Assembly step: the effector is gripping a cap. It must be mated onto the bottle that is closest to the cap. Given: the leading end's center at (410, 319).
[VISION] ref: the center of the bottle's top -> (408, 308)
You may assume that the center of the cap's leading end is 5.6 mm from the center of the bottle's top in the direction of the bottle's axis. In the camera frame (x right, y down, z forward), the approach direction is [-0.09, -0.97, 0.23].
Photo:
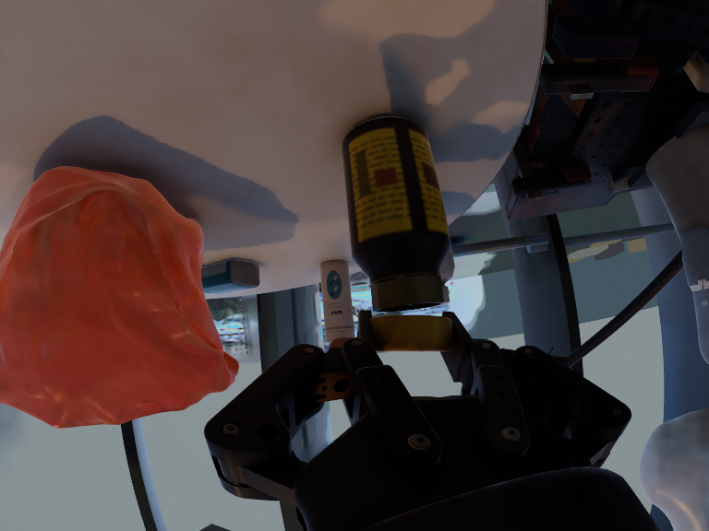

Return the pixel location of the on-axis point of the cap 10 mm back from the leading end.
(409, 338)

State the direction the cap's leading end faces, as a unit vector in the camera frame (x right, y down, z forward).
[0.04, -0.96, 0.27]

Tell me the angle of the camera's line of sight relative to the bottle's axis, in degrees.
85.6

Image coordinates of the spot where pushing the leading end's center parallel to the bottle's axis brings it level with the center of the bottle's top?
(408, 308)

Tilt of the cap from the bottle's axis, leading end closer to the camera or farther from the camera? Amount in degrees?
3.9° farther

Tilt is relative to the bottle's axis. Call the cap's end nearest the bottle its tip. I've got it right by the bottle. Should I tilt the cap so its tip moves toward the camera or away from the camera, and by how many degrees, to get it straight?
Tip toward the camera, 3.9°

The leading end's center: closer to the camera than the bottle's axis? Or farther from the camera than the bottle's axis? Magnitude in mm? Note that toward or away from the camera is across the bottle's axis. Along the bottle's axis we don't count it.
Unclear from this view: somewhere between 4.0 mm closer and 23.0 mm farther. A closer look or another angle would help.
